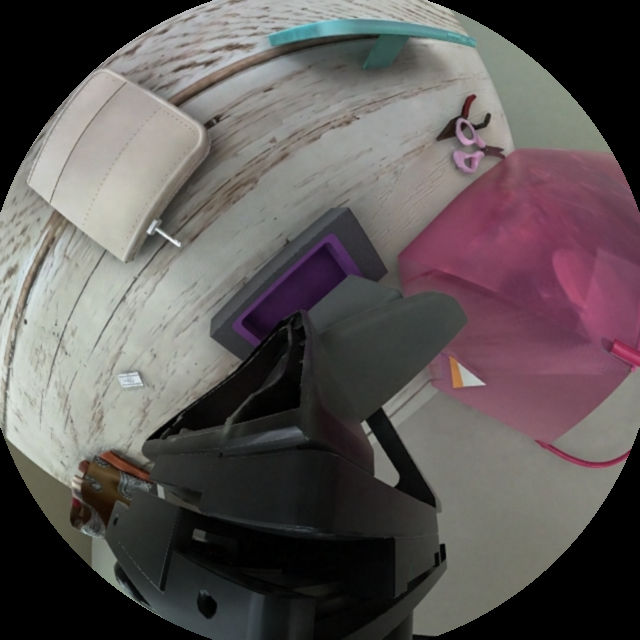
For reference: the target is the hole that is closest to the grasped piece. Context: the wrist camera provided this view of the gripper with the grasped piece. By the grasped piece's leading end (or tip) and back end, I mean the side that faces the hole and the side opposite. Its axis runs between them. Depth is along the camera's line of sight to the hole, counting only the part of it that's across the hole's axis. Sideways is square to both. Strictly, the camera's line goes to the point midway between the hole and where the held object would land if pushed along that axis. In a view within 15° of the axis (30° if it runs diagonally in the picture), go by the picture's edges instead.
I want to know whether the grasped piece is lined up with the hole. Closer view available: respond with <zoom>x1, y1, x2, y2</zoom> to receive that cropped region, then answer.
<zoom>170, 210, 420, 460</zoom>
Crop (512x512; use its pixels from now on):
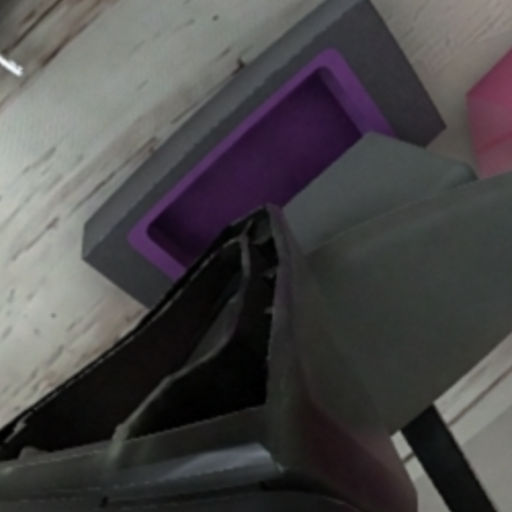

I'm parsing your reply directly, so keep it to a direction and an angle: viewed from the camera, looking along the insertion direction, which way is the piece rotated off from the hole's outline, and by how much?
clockwise 2°

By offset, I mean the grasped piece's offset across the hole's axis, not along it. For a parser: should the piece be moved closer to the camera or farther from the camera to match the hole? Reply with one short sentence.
It should be moved closer to the camera.

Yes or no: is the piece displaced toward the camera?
No

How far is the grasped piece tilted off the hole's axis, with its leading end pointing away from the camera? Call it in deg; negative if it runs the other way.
7

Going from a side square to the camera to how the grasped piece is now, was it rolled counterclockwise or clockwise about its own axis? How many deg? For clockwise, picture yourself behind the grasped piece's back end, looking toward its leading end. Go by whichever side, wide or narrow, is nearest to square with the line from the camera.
clockwise, 3°
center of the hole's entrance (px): (271, 188)
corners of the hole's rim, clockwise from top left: (141, 231), (324, 61), (388, 151), (226, 301)
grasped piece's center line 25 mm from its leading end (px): (349, 270)
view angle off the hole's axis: 27°
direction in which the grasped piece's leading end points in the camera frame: [-0.31, -0.32, 0.90]
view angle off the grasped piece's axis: 28°
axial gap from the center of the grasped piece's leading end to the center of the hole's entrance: 6.7 mm
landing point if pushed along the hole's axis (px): (311, 230)
